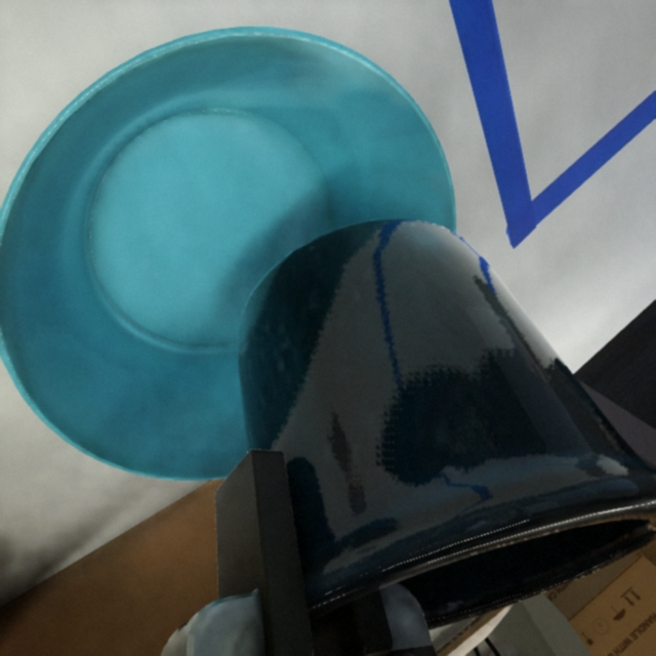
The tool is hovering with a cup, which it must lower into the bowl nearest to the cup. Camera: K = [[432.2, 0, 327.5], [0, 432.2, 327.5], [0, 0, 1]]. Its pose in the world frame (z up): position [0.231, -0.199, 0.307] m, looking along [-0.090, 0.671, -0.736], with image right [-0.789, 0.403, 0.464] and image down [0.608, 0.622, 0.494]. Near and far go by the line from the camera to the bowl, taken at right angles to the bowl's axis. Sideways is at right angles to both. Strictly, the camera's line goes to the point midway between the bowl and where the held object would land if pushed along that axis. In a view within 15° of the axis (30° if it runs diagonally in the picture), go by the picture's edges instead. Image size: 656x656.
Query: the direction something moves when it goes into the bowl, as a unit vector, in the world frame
[0.00, 0.00, -1.00]
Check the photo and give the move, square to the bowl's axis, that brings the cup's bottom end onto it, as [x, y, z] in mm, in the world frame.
[22.7, -17.3, 0.0]
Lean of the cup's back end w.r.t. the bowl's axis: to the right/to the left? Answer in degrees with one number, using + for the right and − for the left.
-19
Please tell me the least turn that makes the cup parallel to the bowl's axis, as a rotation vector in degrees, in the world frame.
[6, -19, 0]
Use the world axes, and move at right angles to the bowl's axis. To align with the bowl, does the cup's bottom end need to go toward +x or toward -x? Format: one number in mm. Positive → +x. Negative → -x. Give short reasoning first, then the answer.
Move to the right ≈ -20.0 mm, along [-0.99, -0.14, 0.00]
Move away from the viewer ≈ -20.3 mm, along [-0.14, 0.99, 0.00]
x: -20.0 × -0.99 + -20.3 × -0.14 = 22.6 mm
Answer: 22.6
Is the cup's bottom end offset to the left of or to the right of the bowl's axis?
Right
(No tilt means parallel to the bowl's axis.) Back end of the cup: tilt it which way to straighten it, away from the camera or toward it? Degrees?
Toward the camera, 3°
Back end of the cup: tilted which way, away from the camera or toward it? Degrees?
Away from the camera, 3°
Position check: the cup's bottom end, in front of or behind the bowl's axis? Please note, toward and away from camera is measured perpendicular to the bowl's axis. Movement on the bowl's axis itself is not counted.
Behind
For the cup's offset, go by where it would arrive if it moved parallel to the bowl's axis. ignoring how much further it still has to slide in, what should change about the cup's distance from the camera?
make it closer
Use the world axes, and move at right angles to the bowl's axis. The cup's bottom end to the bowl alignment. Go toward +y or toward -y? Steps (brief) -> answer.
Move to the right ≈ -20.0 mm, along [-0.99, -0.14, 0.00]
Move away from the viewer ≈ -20.3 mm, along [-0.14, 0.99, 0.00]
y: -20.0 × -0.14 + -20.3 × 0.99 = -17.3 mm
Answer: -y
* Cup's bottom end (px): x=364, y=323
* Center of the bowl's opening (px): x=277, y=308
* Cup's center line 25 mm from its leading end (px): x=384, y=375
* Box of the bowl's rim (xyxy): [1, 38, 452, 476]
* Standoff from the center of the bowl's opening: 18.0 mm
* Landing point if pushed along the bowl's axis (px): x=341, y=302
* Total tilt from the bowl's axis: 20°
